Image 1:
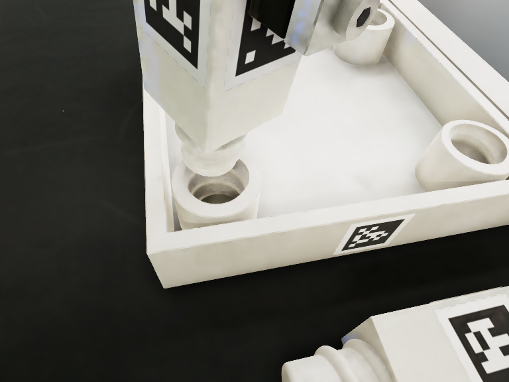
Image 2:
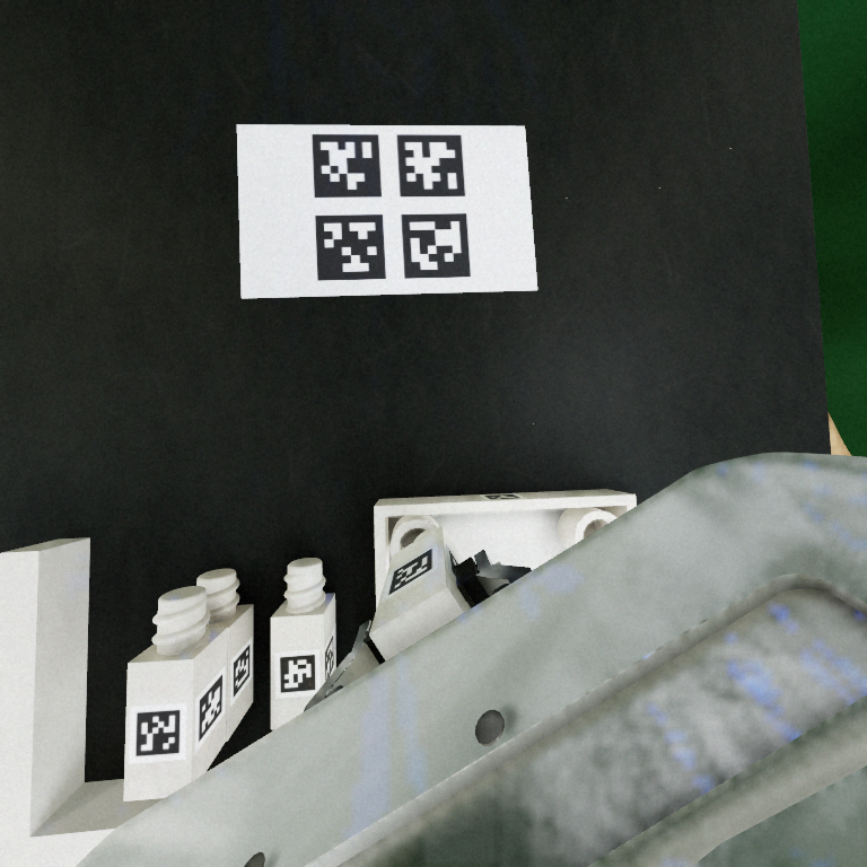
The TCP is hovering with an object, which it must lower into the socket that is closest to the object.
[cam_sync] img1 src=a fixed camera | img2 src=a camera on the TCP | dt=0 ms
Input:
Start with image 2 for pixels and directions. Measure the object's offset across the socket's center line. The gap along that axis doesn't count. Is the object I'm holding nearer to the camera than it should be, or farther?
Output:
It's nearer than it should be.
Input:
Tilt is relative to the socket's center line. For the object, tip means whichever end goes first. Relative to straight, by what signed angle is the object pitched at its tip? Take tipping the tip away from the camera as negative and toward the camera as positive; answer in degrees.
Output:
+6°
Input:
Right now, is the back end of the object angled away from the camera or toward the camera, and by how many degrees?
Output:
Away from the camera, 6 degrees
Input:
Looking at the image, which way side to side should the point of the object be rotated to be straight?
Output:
Left
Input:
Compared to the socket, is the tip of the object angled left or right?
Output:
Right.
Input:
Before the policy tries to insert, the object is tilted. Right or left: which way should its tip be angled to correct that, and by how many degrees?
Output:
Left, 4 degrees
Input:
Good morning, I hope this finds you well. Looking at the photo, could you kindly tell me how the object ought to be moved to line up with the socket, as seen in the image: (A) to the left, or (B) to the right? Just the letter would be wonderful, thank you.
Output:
A
